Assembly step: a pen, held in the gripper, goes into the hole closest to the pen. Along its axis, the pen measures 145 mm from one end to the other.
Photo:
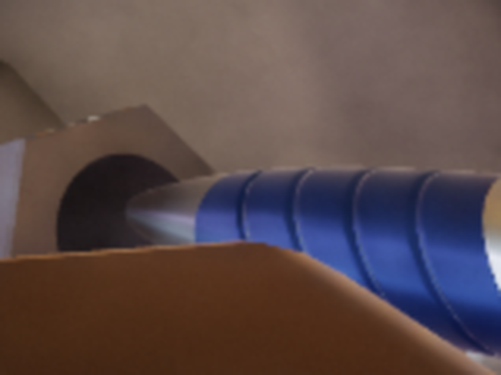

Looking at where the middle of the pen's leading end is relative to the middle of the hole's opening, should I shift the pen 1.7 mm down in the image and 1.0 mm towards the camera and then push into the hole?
No. Tilt the pen's back end 13 degrees up in the image and 5 degrees away from the camera, pivoting on its leading end. Then make that move, and guide it straight in.
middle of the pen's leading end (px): (141,211)
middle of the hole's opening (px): (131,237)
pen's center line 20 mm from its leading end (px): (295,236)
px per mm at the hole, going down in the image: 12.8
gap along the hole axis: 0.8 mm
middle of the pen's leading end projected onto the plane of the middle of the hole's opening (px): (135,213)
